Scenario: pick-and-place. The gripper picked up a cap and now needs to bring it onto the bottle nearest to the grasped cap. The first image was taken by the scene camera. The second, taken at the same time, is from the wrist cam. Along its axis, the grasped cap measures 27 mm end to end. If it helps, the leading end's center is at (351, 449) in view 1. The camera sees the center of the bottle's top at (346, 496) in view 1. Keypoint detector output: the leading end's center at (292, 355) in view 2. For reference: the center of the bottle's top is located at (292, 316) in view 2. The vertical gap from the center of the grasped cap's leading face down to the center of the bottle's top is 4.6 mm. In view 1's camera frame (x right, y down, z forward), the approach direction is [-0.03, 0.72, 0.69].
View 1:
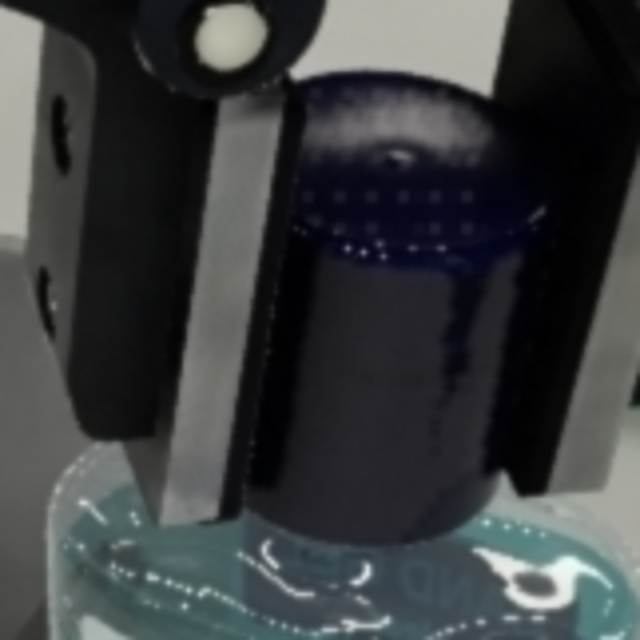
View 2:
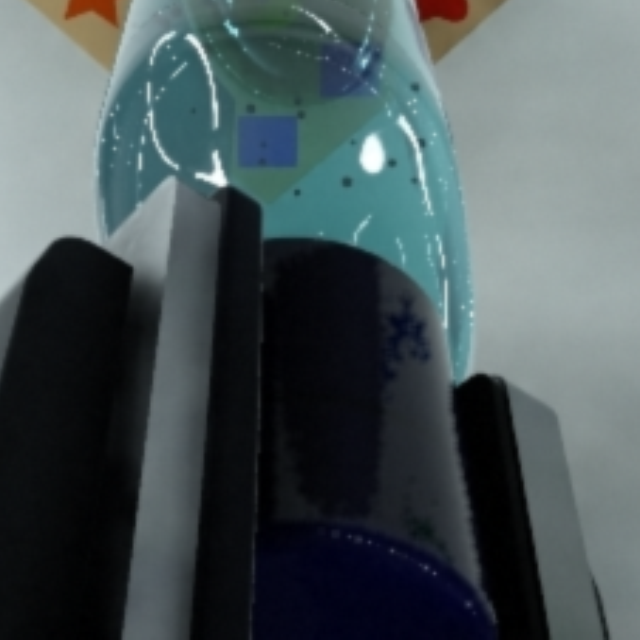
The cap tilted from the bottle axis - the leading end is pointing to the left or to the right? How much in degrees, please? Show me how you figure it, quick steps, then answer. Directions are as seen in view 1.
Leading end at (351, 449)
20 mm back along its center line: (386, 234)
If it were straight, that would be at (362, 223)
The difference has a component of 24.2 px to the right
At about 13.69 px/mm, that's 24.2 / 13.69 = 1.8 mm
Its back end leans asin(1.8 / 20) = 5° that way, so its leading end points to the left
So: Left, 5°
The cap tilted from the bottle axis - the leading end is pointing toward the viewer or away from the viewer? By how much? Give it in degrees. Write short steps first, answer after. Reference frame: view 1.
Leading end at (351, 449)
20 mm back along its center line: (386, 234)
If it were straight, that would be at (362, 223)
The difference has a component of 8.3 px toward the viewer
At about 7.21 px/mm, that's 8.3 / 7.21 = 1.2 mm
Its back end leans asin(1.2 / 20) = 3° that way, so its leading end points away from the viewer
So: Away, 3°
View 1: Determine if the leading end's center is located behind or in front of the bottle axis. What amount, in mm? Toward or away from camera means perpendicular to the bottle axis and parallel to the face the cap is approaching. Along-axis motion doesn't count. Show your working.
View 1: leading end at (351, 449), bottle at (346, 496)
View 2: leading end at (292, 355), bottle at (292, 316)
Let g be the gap along the axis, d the offset away from view 1's camera, and s the offset to the right in view 1
s ≈ 0.2 mm
In view 1 it looks 3.6 mm out along the axis: 0.81 g + 0.59 d = 3.6
In view 2 it looks 0.0 mm across the axis (right is positive): 0.86 d + 0.5 s = 0.0
Solving: g = 4.5 mm, d = -0.1 mm
So: In front, 0.1 mm
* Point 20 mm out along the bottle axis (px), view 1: (357, 276)
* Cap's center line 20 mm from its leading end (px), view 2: (294, 578)
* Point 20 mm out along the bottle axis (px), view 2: (295, 498)
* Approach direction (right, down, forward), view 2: [0.00, -0.44, 0.90]
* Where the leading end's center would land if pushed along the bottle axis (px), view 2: (292, 319)
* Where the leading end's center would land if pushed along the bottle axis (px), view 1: (349, 497)
